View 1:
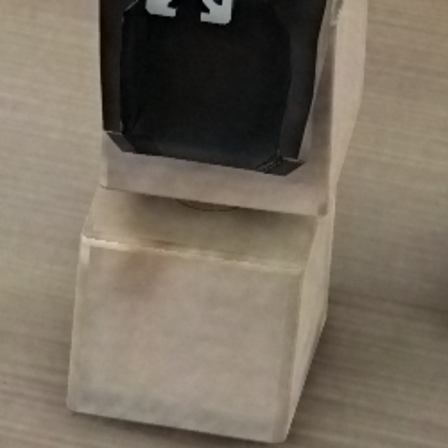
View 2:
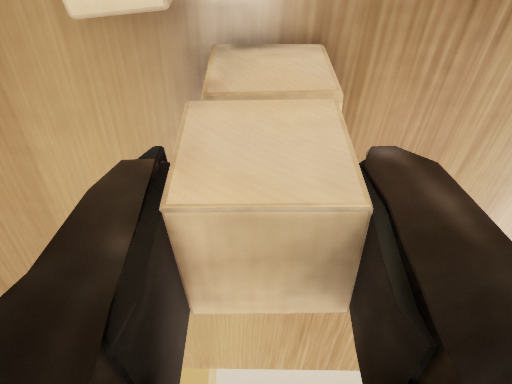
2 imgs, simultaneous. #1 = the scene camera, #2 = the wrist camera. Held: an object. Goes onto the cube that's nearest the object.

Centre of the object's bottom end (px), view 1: (232, 142)
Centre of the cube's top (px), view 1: (212, 185)
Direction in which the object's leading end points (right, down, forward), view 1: [-0.02, 0.85, 0.53]
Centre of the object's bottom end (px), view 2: (264, 158)
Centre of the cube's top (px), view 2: (272, 150)
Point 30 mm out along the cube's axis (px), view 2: (279, 247)
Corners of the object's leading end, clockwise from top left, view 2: (184, 100), (341, 95), (328, 205), (204, 208)
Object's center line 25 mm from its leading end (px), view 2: (266, 245)
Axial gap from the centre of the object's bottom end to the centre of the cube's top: 5.7 mm
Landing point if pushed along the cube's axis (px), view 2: (264, 144)
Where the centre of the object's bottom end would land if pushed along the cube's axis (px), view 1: (229, 178)
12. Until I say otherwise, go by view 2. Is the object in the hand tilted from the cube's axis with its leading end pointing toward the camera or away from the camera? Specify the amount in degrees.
Toward, 1°
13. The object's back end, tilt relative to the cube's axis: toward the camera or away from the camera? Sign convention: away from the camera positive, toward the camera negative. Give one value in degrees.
1
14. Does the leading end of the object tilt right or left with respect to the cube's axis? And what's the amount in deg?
Right, 1°
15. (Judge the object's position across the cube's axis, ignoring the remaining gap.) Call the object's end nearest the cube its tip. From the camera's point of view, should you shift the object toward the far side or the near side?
The far side
